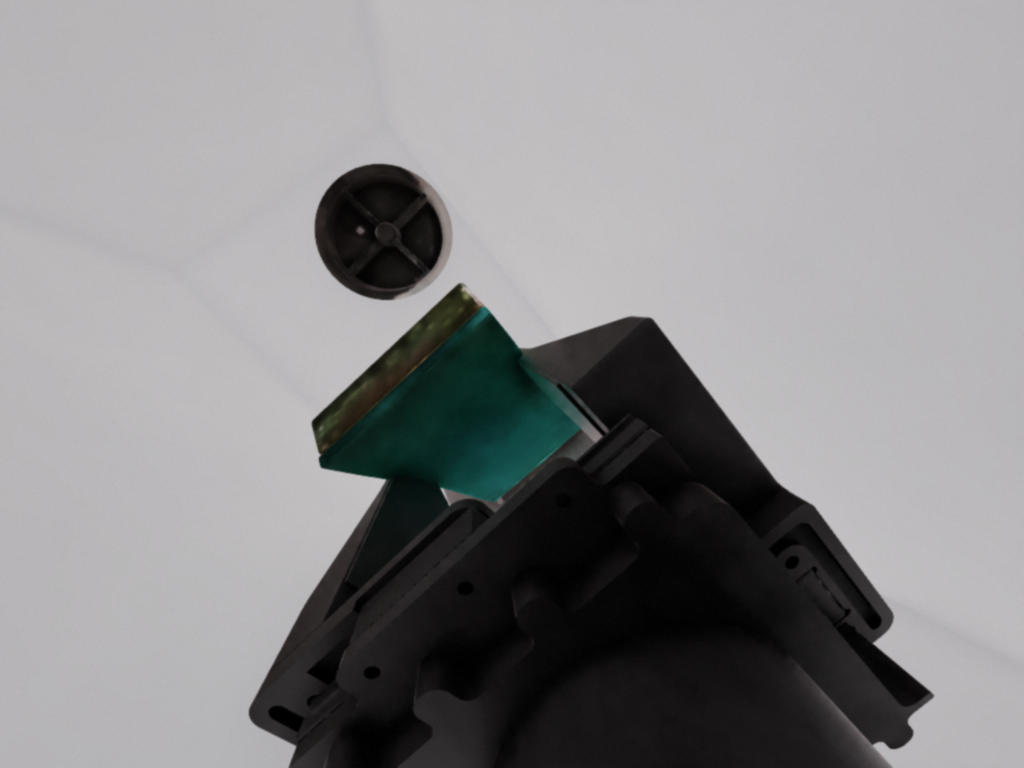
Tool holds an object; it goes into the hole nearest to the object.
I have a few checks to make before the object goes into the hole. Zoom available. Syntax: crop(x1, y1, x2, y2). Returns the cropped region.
crop(370, 240, 680, 550)
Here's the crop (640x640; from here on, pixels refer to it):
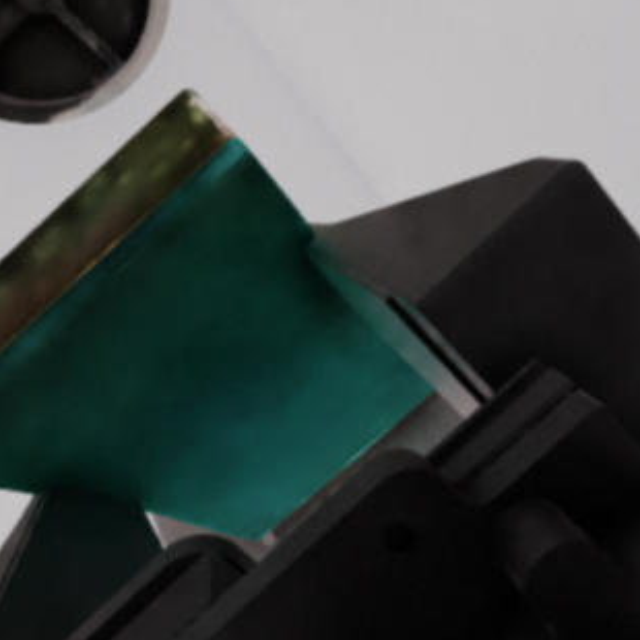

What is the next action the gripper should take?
Tilt the object's back end 10° right and 11° toward the bottom of the picture, pivoting on its leading end. Then push it straight in.

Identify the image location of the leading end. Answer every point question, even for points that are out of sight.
(332, 435)

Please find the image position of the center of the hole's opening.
(335, 435)

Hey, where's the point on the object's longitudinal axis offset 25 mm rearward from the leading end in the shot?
(293, 413)

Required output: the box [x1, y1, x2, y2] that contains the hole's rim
[223, 326, 454, 547]

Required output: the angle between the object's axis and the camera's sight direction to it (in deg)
26

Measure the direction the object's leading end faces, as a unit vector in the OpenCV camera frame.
[0.43, 0.38, 0.82]

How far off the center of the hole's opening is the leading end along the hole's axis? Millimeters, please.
Hard to tell when looking along the axis: about 0 to 7 mm. A side view would help.

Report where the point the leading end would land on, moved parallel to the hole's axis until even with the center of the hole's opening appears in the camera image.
(334, 435)

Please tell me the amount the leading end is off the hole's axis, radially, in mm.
0.3
